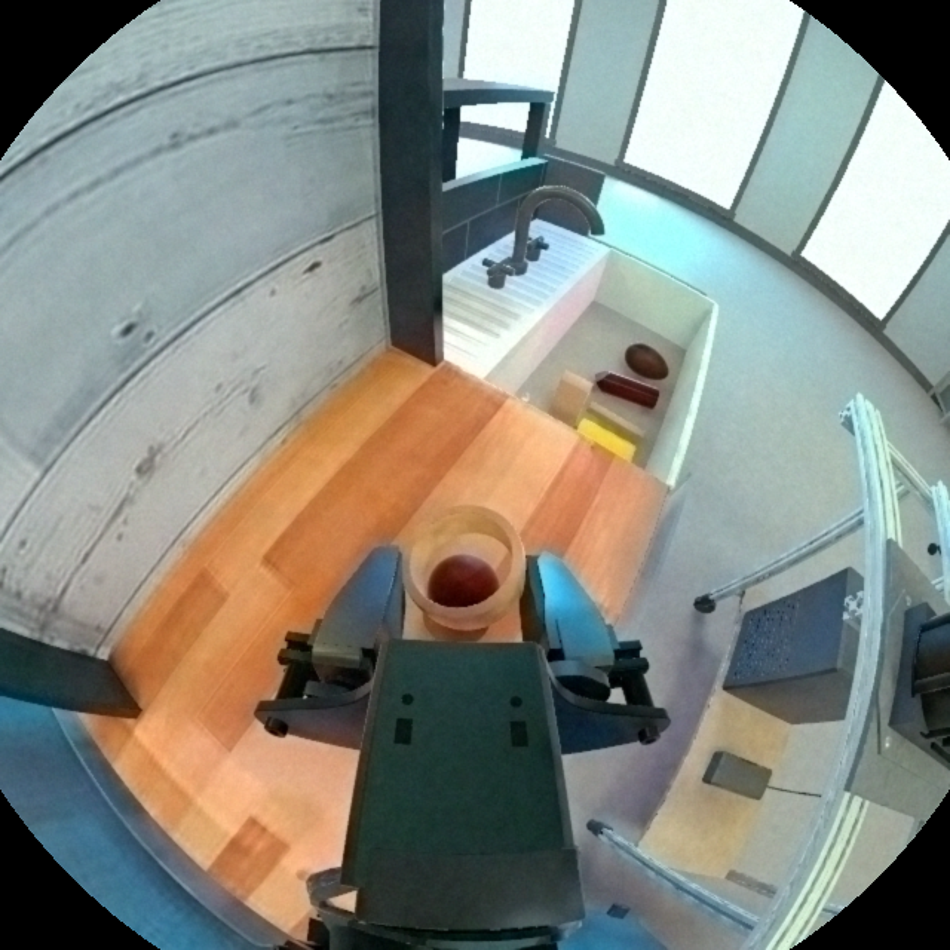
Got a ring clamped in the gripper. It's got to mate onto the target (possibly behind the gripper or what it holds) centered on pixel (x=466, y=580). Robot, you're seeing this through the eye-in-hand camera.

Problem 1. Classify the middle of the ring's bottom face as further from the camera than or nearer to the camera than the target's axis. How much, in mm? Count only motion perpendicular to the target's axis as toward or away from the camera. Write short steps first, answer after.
Lower end at (469, 575), target at (466, 580)
Gap along the axis ≈ 9.8 mm
Pushed straight on, it lands at (467, 582)
Its miss has a component of 1.5 px nearer to the camera
Scale that way ≈ 2.52 px/mm
Offset = 1.5 / 2.52 = 0.6 mm
Final answer: Nearer, 0.6 mm
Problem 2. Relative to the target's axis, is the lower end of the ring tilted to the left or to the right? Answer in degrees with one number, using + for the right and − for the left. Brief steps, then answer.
Lower end at (469, 575)
10 mm back along its center line: (463, 564)
If it were straight, that would be at (471, 567)
The difference has a component of 8.6 px to the left
At about 3.01 px/mm, that's 8.6 / 3.01 = 2.9 mm
Its top leans asin(2.9 / 10) = 17° that way, so its lower end points to the right
Final answer: 17
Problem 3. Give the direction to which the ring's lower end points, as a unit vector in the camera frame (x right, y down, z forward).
[0.18, 0.58, 0.79]
